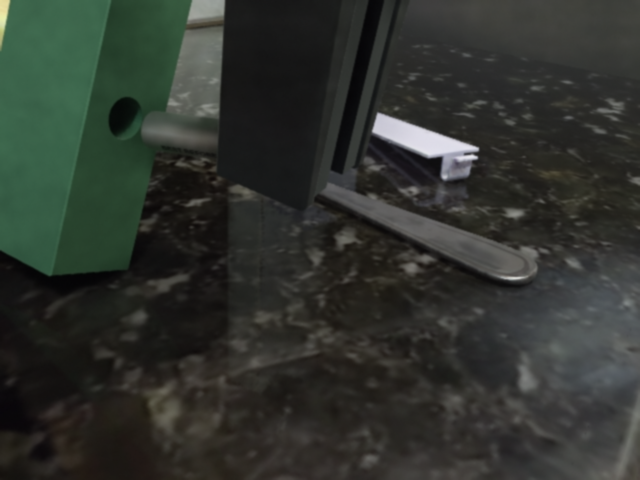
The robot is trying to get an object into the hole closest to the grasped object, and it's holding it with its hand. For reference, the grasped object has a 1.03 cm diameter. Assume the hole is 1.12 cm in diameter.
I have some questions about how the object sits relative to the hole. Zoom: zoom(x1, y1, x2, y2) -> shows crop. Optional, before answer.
zoom(90, 40, 240, 190)
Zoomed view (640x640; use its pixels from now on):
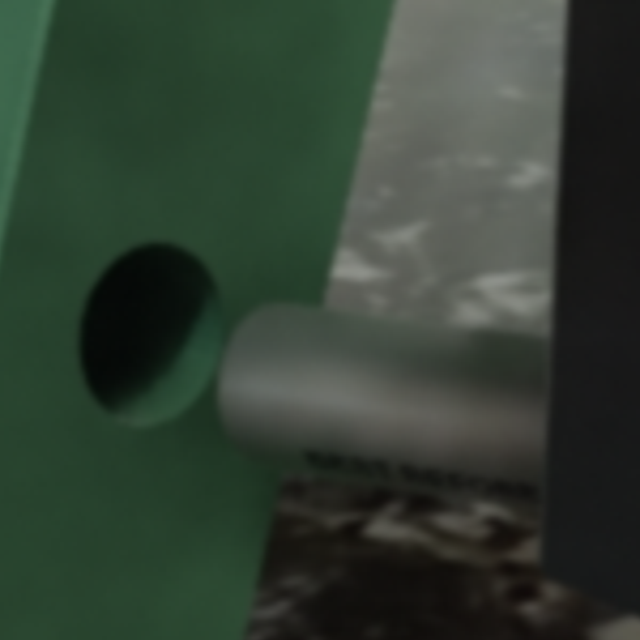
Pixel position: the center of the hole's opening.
(153, 335)
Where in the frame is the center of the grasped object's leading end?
(265, 385)
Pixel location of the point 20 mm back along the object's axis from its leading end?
(536, 423)
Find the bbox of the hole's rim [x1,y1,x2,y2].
[79, 243, 223, 425]
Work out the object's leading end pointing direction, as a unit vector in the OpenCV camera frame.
[-0.91, -0.19, 0.36]
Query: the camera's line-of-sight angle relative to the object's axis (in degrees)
51°
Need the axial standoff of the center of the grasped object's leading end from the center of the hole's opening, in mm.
5.0 mm
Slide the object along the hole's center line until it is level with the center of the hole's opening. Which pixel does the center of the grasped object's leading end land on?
(207, 366)
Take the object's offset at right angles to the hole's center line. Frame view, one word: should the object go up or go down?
up
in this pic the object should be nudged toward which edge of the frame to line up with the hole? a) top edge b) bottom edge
a
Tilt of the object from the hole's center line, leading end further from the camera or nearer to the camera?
Nearer
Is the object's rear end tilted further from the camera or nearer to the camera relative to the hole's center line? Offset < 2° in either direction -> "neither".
Further
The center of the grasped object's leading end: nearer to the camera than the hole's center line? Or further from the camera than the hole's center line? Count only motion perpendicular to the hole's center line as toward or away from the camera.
Further
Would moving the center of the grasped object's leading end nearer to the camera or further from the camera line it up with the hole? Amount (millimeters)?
Nearer, 5.0 mm
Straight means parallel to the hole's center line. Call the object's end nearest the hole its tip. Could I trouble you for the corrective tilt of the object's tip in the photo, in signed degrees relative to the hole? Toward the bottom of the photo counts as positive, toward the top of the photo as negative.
-8°
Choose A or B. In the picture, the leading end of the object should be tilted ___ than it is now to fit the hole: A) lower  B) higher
B
